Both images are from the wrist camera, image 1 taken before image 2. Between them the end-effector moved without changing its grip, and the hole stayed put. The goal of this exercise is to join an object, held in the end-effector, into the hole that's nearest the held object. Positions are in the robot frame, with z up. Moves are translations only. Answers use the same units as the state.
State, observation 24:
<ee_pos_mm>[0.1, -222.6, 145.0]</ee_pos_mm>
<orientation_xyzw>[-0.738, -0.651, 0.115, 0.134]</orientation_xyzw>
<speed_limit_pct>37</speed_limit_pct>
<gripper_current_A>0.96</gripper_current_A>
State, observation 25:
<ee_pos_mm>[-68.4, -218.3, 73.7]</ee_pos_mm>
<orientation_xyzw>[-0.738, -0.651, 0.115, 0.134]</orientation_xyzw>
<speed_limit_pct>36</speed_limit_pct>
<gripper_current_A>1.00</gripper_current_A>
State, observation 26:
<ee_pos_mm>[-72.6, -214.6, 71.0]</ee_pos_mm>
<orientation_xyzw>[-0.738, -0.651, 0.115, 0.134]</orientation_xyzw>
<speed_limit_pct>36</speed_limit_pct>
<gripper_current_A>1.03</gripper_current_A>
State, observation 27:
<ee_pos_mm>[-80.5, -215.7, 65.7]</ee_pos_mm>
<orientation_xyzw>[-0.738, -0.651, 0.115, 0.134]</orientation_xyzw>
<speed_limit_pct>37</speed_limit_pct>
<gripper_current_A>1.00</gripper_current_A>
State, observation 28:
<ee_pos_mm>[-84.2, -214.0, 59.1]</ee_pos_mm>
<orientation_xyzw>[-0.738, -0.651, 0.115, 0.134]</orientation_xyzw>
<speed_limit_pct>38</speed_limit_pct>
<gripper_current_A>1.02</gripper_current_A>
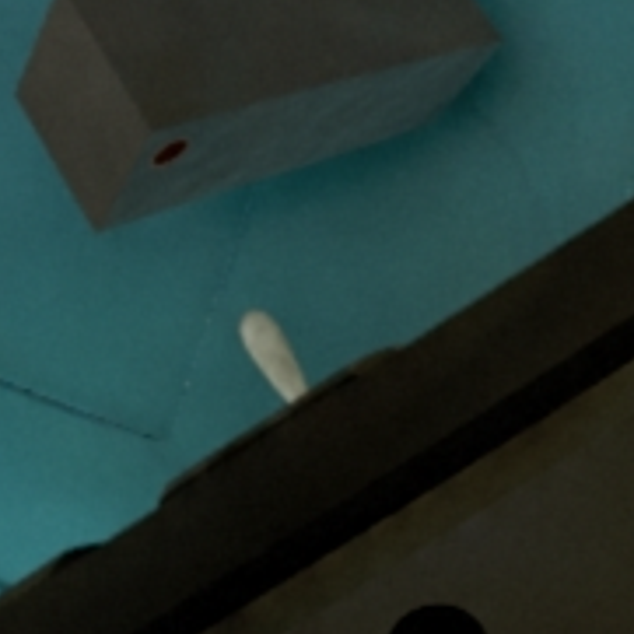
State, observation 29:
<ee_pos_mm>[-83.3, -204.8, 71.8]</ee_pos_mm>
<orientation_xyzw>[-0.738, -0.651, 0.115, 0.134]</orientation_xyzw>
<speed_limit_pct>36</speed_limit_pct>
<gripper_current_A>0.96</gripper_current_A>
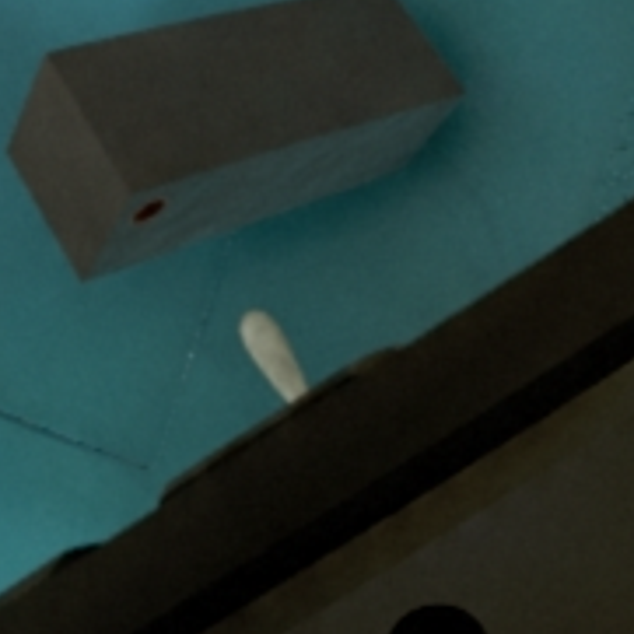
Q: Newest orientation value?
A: [-0.738, -0.651, 0.115, 0.134]
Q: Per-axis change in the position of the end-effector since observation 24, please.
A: [-83.4, 17.8, -73.2]
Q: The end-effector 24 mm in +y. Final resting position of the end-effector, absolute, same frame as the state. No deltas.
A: [-83.3, -180.8, 71.8]
